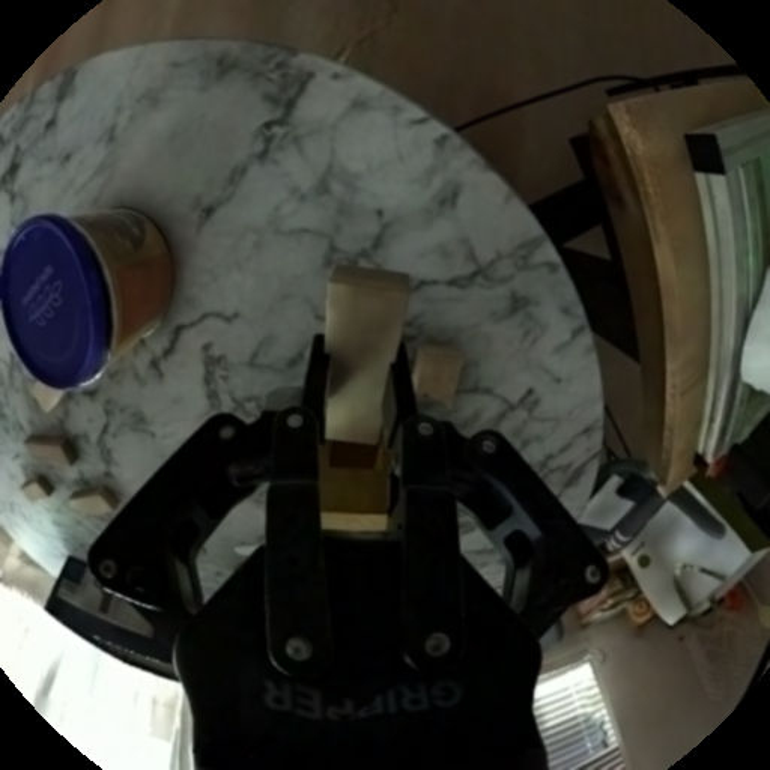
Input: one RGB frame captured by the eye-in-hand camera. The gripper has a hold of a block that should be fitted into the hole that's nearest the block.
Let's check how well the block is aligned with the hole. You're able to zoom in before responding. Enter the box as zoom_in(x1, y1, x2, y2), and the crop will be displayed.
zoom_in(200, 280, 460, 540)
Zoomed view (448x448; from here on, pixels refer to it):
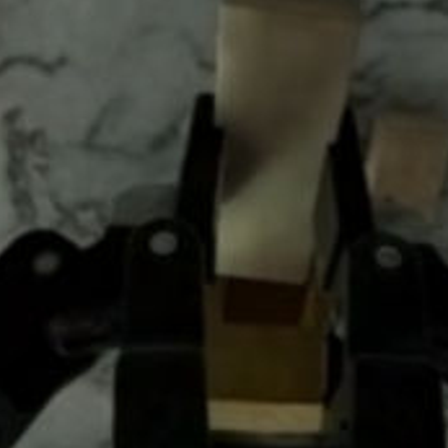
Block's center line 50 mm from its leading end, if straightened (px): x=281, y=113
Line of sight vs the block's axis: 39 degrees
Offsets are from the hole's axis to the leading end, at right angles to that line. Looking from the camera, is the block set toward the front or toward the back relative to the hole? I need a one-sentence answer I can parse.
It is set toward the back.
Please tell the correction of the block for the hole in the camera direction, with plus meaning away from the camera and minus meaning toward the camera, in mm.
-3.7 mm
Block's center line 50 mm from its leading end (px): x=279, y=106
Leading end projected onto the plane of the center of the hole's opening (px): x=255, y=288
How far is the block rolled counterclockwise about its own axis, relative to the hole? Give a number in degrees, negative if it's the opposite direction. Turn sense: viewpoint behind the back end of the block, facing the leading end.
-5
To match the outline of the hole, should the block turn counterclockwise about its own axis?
Yes
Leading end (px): x=259, y=258
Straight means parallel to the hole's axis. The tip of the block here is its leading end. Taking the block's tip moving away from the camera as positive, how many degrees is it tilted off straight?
-2°
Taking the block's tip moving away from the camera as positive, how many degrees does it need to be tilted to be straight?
2°
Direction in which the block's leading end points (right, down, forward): [-0.15, 0.72, 0.68]
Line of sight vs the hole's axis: 32 degrees
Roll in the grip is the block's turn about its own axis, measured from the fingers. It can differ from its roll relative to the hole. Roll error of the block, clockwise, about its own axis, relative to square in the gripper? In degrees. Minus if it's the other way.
5
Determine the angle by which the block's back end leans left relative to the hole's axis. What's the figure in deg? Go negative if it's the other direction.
1
